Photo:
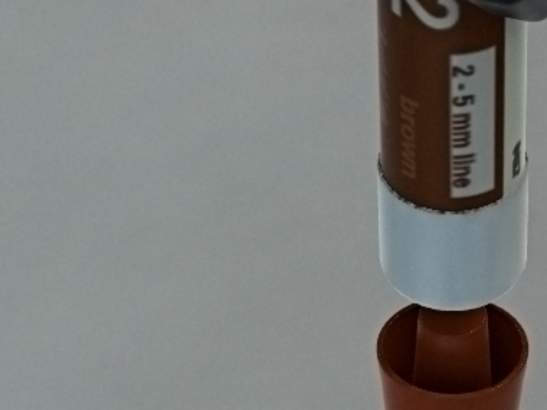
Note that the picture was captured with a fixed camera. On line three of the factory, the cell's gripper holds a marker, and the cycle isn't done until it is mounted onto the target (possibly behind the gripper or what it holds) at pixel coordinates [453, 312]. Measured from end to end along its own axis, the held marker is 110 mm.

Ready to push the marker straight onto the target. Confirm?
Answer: Not yet. Swing the marker's upper end 4.0 degrees farther from the camera, pivoting on its lower end. Then slide it straight on.
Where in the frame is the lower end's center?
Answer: [453, 261]
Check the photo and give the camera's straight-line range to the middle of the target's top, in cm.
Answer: 42.6 cm
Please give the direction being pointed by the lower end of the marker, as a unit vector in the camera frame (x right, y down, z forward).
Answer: [0.05, 0.66, 0.75]
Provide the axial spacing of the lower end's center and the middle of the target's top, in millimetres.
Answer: 8.2
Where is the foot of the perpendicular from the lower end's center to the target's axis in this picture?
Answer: [454, 262]
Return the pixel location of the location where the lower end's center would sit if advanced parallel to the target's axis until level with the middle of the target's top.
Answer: [452, 311]
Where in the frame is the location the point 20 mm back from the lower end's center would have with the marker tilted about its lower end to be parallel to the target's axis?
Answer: [455, 132]
